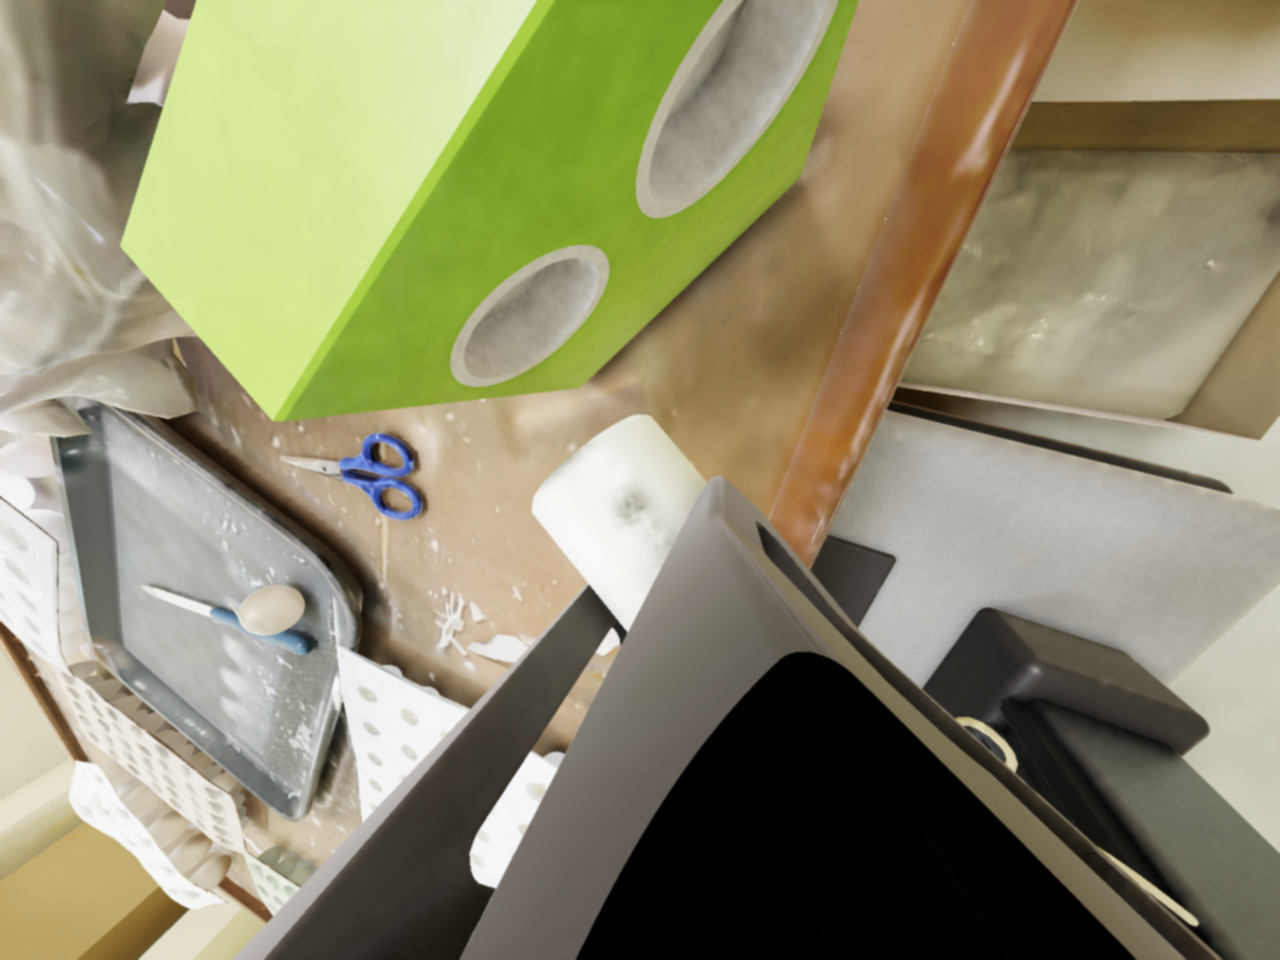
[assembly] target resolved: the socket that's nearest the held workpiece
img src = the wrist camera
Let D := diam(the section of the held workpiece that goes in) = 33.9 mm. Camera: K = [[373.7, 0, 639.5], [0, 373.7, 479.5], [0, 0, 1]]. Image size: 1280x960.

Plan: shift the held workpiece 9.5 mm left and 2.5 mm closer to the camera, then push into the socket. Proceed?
Not yet. That move goes the wrong way. Swing the held workpiece's back end 8° farther from the camera, pivoting on its leading end. Shift the held workpiece 9.5 mm right and 2.5 mm closer to the camera. Then push it straight in.
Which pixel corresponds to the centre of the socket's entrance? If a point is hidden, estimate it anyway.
(535, 325)
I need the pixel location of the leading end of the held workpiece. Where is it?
(590, 460)
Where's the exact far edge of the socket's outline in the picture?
(550, 349)
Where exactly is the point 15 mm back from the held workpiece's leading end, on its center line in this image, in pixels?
(632, 511)
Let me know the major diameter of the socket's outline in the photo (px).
166
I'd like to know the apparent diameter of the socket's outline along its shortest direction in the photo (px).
73
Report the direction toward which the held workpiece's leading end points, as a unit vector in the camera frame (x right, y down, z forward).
[-0.64, -0.77, 0.07]
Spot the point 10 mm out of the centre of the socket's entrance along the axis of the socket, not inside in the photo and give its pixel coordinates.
(565, 362)
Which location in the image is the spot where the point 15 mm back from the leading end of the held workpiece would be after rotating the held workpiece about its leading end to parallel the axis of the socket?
(631, 511)
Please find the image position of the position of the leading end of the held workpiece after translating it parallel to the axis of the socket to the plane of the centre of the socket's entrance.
(504, 355)
